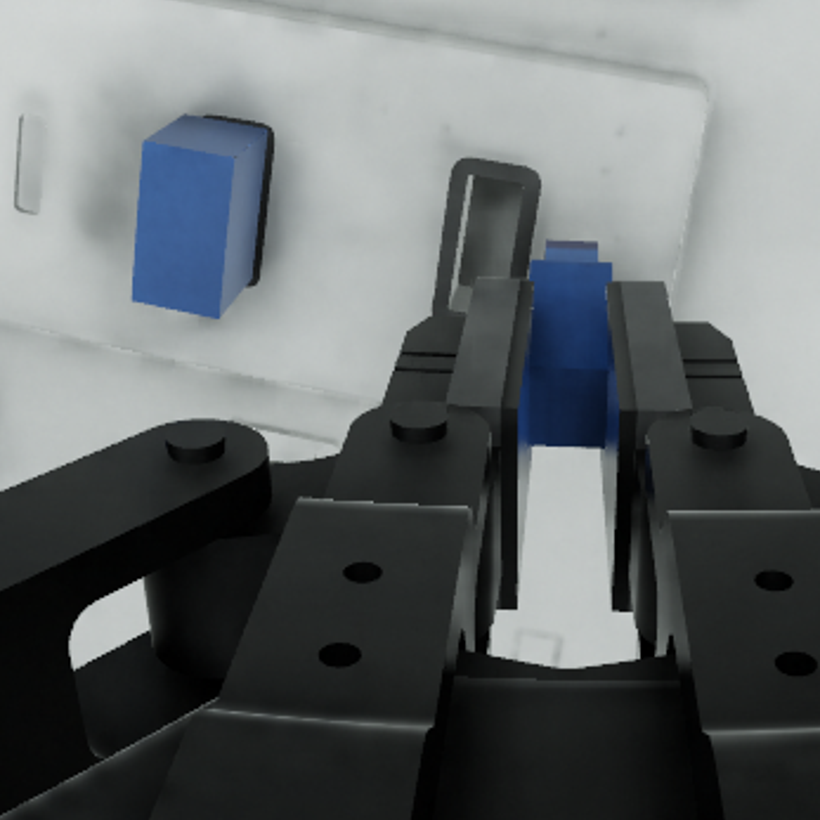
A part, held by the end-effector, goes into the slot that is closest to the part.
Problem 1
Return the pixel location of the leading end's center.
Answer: (569, 306)
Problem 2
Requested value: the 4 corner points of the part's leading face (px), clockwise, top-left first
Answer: (545, 239), (598, 241), (591, 370), (541, 368)
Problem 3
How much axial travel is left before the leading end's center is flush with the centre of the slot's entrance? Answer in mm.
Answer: 10 mm
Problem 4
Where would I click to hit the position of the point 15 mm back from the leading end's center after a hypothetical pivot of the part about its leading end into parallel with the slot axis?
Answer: (564, 352)
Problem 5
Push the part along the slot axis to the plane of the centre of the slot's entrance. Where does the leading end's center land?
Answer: (571, 281)
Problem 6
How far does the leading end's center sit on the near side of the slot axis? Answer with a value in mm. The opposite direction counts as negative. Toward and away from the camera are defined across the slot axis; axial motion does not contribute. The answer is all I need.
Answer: -2
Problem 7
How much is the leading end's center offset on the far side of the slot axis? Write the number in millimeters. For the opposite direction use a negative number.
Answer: 2
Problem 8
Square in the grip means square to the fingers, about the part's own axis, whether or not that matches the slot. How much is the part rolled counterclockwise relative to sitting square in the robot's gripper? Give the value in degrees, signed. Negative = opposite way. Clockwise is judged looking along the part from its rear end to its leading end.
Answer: -1.0
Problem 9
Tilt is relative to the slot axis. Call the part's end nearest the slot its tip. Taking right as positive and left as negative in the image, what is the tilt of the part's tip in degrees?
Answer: -2.5°
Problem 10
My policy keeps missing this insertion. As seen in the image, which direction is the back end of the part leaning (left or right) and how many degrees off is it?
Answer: Right, 2.5 degrees
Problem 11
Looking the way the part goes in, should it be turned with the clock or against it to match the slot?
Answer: With it
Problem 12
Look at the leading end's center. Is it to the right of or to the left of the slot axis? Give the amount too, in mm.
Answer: 12 mm right
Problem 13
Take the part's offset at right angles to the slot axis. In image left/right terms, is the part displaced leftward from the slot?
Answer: No
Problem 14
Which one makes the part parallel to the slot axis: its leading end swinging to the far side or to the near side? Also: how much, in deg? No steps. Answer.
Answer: 3.9° to the far side
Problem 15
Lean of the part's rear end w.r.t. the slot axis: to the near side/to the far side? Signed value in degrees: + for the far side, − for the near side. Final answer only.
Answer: 3.9
